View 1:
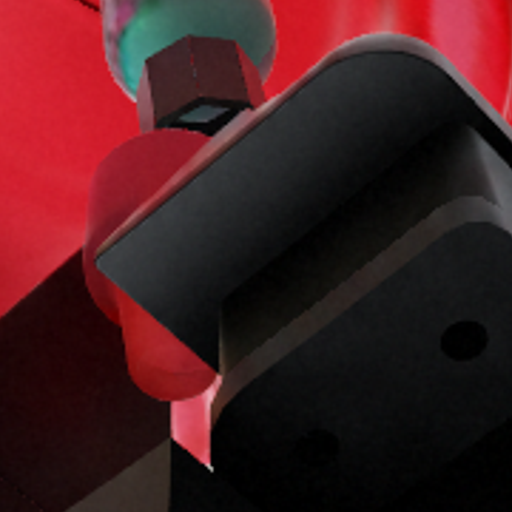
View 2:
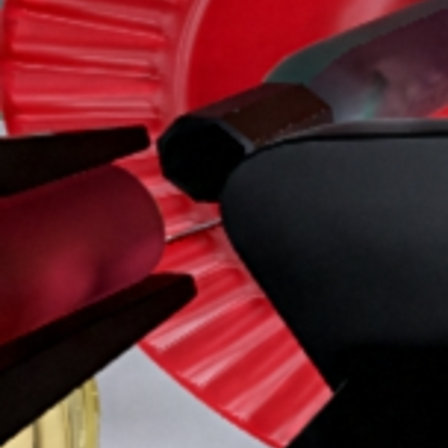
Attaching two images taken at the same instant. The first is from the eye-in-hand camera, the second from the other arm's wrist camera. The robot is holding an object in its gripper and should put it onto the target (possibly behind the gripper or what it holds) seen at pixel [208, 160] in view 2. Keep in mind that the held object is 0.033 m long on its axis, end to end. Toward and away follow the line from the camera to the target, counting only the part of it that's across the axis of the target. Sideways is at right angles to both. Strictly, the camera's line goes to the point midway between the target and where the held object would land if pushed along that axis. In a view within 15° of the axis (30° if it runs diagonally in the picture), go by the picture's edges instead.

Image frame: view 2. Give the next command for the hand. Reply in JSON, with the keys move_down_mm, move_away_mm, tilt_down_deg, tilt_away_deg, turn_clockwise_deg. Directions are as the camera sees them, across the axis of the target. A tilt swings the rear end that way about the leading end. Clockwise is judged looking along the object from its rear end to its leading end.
{"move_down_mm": -2.4, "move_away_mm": -5.1, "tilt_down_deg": 7, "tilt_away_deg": -10, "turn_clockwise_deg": 0}
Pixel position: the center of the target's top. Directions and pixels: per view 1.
(210, 147)
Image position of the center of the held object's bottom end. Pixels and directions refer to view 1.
(175, 198)
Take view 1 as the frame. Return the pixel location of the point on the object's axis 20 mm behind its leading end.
(179, 293)
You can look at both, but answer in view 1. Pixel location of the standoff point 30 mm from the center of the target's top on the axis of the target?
(243, 318)
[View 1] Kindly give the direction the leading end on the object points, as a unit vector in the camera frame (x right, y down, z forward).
[0.06, -0.40, 0.91]
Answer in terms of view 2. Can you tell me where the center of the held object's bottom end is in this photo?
(118, 218)
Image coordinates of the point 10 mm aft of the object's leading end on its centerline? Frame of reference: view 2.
(15, 258)
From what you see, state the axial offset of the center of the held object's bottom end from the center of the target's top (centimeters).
0.97
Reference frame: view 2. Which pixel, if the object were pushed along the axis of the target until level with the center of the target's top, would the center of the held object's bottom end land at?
(191, 184)
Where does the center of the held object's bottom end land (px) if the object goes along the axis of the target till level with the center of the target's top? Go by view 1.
(166, 147)
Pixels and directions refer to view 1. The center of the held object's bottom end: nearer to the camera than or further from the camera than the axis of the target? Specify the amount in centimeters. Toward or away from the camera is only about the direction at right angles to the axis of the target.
0.14 cm nearer
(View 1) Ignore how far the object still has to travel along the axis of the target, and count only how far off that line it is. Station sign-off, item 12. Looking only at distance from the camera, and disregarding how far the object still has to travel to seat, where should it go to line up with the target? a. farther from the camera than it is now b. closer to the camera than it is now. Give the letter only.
a
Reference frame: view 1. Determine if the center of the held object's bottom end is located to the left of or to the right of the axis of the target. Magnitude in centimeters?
0.55 cm left
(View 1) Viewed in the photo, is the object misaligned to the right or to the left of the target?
Left
